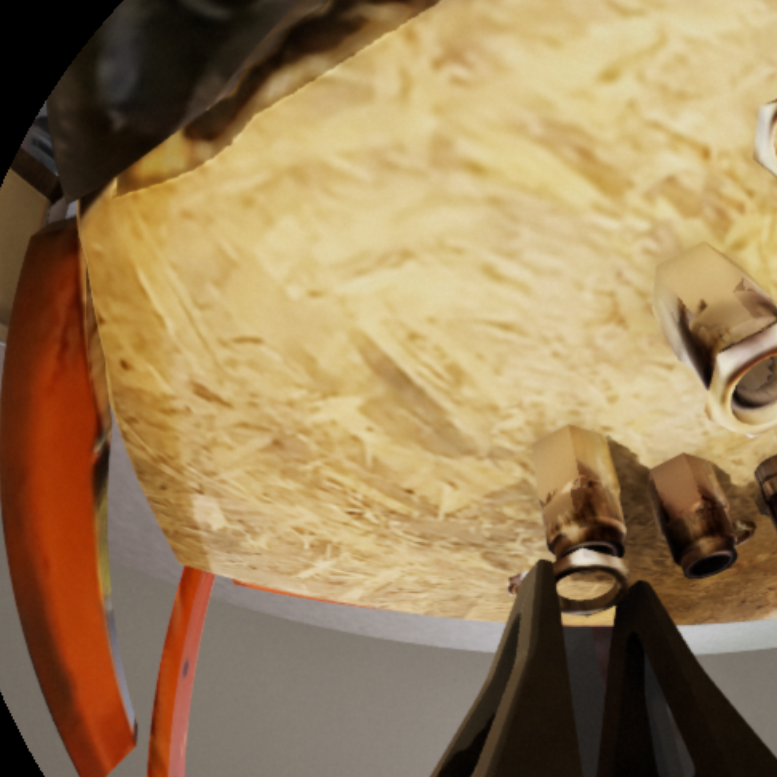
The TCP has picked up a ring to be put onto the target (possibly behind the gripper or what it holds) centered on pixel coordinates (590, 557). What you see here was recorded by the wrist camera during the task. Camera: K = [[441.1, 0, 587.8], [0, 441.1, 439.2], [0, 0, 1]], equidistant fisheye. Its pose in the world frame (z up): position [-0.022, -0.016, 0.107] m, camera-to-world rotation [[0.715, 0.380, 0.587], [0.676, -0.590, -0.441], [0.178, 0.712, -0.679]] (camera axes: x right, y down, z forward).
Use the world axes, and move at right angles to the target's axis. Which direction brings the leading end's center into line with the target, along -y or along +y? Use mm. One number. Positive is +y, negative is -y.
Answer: +2.1
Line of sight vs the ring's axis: 52.1°
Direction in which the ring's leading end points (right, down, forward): [-0.12, -0.55, 0.83]
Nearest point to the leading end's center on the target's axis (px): (595, 579)

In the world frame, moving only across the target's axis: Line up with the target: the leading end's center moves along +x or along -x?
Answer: +x

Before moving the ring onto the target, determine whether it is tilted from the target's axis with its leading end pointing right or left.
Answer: Right

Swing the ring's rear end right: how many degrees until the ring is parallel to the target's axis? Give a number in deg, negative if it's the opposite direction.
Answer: +2.2

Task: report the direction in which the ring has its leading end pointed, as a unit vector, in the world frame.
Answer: [0.19, -0.12, -0.97]

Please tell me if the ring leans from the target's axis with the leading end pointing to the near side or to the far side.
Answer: Far side
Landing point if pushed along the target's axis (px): (580, 558)

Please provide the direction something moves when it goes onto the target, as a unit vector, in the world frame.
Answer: [0.00, 0.00, -1.00]
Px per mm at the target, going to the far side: 1.5
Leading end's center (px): (584, 580)
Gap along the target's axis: 7.6 mm
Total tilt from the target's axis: 13.2°
